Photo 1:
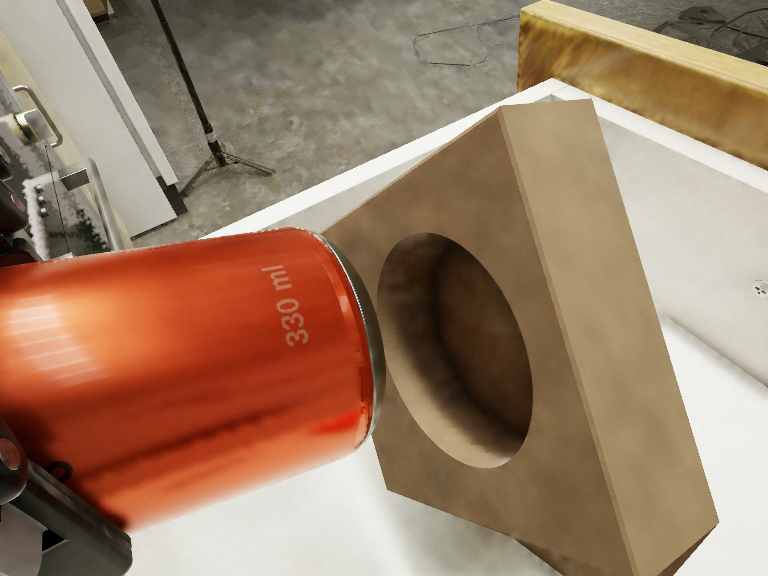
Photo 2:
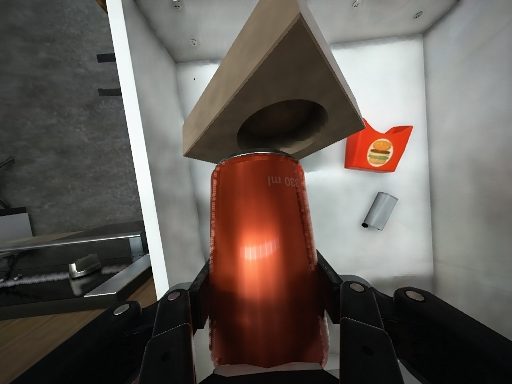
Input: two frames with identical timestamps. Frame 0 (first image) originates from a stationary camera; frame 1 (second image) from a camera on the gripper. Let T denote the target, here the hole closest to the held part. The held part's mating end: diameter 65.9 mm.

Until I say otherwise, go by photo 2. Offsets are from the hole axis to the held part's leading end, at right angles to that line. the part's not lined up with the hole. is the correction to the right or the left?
to the right

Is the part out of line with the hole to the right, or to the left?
left

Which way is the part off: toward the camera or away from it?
Away from the camera, 1.8 mm.

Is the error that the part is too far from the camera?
Yes

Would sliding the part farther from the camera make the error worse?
Yes

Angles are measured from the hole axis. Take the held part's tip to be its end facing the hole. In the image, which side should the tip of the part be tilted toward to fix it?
Left
